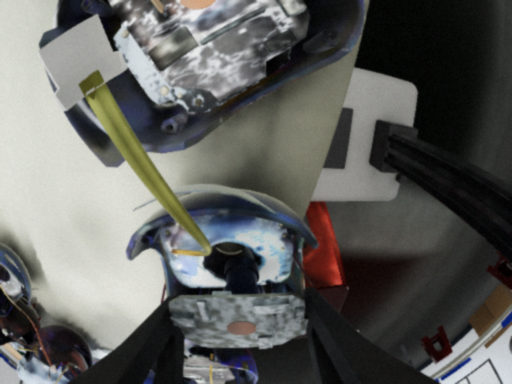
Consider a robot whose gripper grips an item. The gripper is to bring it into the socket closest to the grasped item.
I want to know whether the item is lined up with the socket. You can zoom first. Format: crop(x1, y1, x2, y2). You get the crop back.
crop(170, 200, 320, 350)
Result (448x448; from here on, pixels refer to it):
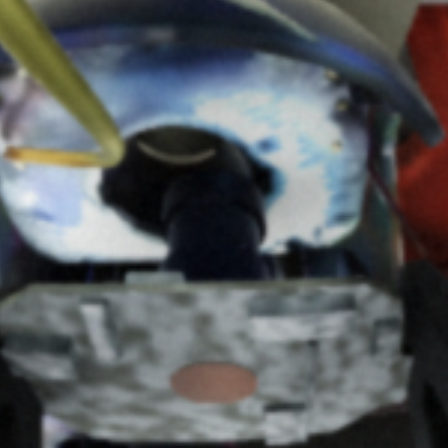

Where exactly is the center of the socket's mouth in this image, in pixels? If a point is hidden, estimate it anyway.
(176, 184)

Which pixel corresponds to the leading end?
(214, 203)

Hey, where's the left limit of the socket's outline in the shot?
(100, 181)

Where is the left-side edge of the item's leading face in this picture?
(163, 201)

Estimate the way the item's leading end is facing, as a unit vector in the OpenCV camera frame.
[-0.04, -0.43, 0.90]

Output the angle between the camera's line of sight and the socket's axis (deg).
44

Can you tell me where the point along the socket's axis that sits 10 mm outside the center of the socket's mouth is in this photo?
(174, 231)

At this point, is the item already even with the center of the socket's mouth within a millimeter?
yes

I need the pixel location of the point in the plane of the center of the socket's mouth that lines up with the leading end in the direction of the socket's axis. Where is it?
(214, 202)

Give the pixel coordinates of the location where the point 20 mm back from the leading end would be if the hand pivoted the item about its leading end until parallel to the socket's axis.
(216, 303)

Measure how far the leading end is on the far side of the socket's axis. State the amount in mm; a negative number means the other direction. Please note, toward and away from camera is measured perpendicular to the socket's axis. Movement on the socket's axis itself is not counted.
4

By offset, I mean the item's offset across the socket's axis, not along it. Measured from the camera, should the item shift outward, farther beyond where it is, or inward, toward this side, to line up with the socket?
Inward

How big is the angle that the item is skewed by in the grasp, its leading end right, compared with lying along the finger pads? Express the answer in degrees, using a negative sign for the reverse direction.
1

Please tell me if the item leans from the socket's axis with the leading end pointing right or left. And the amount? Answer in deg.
1° right

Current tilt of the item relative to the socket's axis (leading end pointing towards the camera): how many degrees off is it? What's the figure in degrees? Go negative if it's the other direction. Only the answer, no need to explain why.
0
